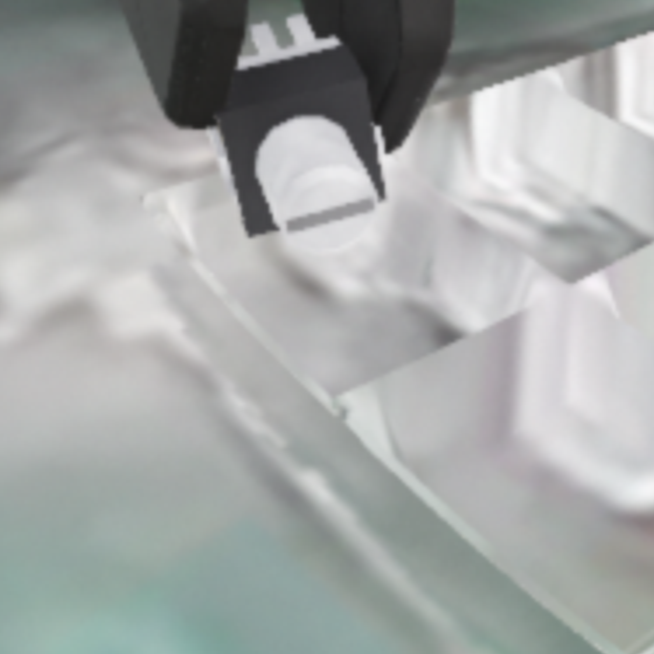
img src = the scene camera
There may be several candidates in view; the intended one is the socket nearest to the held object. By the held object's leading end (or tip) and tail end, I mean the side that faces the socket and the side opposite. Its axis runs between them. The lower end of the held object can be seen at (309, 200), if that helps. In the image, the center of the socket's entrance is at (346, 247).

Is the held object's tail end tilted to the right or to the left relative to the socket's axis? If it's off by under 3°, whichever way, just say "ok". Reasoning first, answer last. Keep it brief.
Leading end at (309, 200)
10 mm back along its center line: (282, 72)
If it were straight, that would be at (310, 66)
The difference has a component of 28.3 px to the left
At about 15.83 px/mm, that's 28.3 / 15.83 = 1.8 mm
Its tail end leans asin(1.8 / 10) = 10° that way, so its leading end points to the right
Final answer: Left
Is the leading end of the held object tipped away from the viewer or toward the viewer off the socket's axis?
Away
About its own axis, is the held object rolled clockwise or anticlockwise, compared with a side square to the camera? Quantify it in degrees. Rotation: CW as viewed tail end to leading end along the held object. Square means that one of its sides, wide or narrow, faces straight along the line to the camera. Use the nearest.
Anticlockwise, 7°
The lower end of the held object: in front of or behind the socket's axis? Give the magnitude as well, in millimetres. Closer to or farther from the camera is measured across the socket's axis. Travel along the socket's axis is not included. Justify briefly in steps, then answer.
Leading end at (309, 200), socket at (346, 247)
Gap along the axis ≈ 2.7 mm
Pushed straight in, it lands at (309, 233)
Its miss has a component of 12.6 px away from the viewer
Scale that way ≈ 8.39 px/mm
Offset = 12.6 / 8.39 = 1.5 mm
Final answer: Behind, 1.5 mm
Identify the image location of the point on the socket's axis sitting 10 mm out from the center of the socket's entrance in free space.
(348, 116)
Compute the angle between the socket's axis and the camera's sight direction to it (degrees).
55°
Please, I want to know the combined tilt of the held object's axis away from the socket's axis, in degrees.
11°
